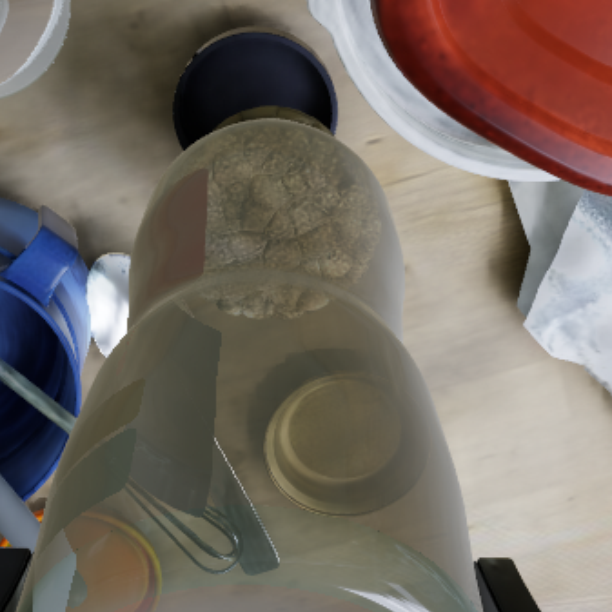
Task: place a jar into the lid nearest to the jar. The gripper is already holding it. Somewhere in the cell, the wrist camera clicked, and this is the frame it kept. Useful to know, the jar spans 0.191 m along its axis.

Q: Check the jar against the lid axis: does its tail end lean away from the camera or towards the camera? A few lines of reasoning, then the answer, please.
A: Leading end at [271, 175]
50 mm back along its center line: [269, 248]
If it were straight, that would be at [270, 227]
The difference has a component of 21.9 px away from the camera
At about 2.94 px/mm, that's 21.9 / 2.94 = 7.4 mm
Its tail end leans asin(7.4 / 50) = 9° that way, so its leading end points towards the camera
Final answer: away
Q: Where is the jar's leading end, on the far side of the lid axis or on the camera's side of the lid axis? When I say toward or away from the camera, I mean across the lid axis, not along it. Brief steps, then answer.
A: Leading end at [271, 175], lid at [255, 114]
Gap along the axis ≈ 17.6 mm
Pushed straight in, it lands at [272, 161]
Its miss has a component of 46.1 px away from the camera
Scale that way ≈ 2.45 px/mm
Offset = 46.1 / 2.45 = 18.8 mm
Final answer: far side
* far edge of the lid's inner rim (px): [251, 187]
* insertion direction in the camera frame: [-0.01, -0.25, 0.97]
